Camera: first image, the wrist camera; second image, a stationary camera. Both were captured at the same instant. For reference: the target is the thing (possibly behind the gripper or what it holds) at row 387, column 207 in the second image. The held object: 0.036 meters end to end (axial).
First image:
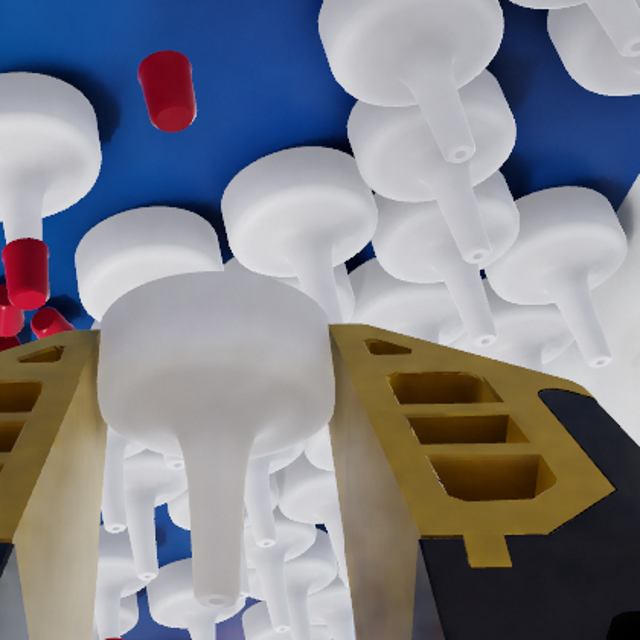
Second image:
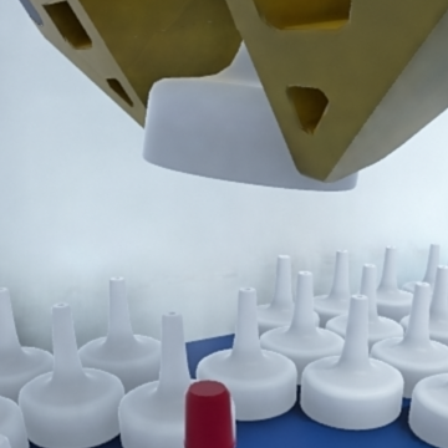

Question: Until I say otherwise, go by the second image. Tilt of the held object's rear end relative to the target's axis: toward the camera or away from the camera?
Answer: Toward
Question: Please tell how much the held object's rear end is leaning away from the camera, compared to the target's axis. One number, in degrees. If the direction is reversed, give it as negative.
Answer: -7
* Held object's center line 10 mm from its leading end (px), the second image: [260, 101]
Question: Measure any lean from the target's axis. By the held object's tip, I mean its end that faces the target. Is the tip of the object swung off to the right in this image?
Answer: No.
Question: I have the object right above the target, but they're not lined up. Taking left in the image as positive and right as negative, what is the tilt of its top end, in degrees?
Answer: -6°
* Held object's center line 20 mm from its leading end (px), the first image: [216, 473]
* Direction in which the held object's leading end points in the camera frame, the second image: [-0.18, 0.92, 0.36]
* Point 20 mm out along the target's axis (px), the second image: [205, 258]
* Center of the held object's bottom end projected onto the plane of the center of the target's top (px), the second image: [245, 373]
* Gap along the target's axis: 32.9 mm
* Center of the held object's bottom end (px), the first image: [215, 335]
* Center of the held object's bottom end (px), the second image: [249, 167]
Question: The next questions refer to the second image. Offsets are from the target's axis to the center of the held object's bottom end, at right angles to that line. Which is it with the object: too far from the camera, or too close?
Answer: Too far from the camera, 5.3 mm.
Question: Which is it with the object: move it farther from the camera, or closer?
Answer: Move it closer to the camera, 5.3 mm.
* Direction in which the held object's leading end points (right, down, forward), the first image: [0.03, -0.75, 0.66]
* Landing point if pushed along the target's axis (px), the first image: [178, 153]
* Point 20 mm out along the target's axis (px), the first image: [195, 226]
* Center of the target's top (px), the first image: [174, 119]
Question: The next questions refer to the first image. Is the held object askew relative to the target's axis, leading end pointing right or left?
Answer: Right
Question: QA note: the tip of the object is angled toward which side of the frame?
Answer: Right
